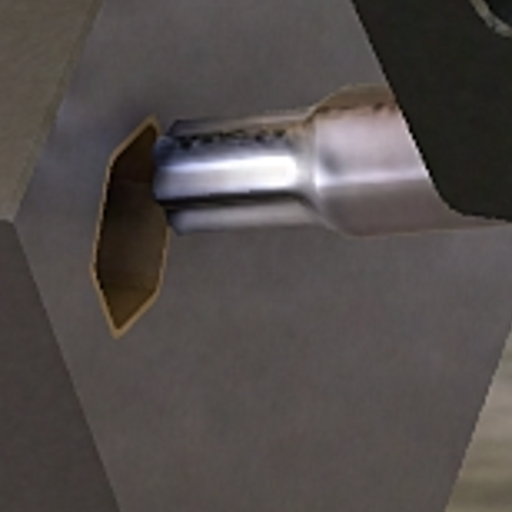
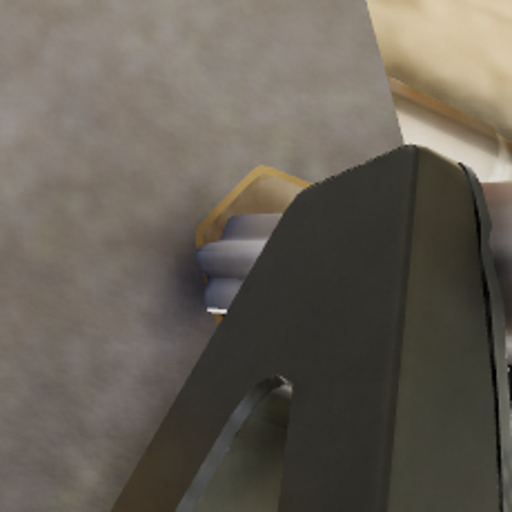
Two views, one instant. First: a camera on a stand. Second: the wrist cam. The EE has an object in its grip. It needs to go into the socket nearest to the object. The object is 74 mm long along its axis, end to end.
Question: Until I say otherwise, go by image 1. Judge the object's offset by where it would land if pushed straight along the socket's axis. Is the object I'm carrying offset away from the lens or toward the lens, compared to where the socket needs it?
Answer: It's offset away from the lens.
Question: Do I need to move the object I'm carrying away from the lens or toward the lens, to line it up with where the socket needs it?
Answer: I need to move it toward the lens.
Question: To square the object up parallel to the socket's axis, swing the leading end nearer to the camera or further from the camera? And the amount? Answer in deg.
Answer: 5° nearer
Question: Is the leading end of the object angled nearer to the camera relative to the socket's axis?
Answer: no
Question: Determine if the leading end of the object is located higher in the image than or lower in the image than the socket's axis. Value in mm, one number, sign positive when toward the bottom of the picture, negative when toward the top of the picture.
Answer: -3.7
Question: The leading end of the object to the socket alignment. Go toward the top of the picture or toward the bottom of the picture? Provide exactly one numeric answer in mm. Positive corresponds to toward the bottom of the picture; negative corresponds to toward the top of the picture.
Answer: 3.7
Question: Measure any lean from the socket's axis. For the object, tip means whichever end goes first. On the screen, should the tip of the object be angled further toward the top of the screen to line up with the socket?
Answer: Yes
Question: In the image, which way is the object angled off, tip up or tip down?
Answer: Tip down
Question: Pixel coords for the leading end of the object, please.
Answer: (170, 178)
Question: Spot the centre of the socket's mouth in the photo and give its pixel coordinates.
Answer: (134, 226)
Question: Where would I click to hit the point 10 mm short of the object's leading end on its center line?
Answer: (298, 167)
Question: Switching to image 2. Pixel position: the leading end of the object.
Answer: (239, 270)
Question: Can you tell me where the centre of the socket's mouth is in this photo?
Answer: (287, 267)
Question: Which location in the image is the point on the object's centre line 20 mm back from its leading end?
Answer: (380, 272)
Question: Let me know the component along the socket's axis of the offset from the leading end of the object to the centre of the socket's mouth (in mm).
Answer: 1.0
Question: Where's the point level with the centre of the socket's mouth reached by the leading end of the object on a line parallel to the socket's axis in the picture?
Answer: (232, 273)
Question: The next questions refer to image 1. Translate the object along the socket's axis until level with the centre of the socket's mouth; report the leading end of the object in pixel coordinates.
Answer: (157, 176)
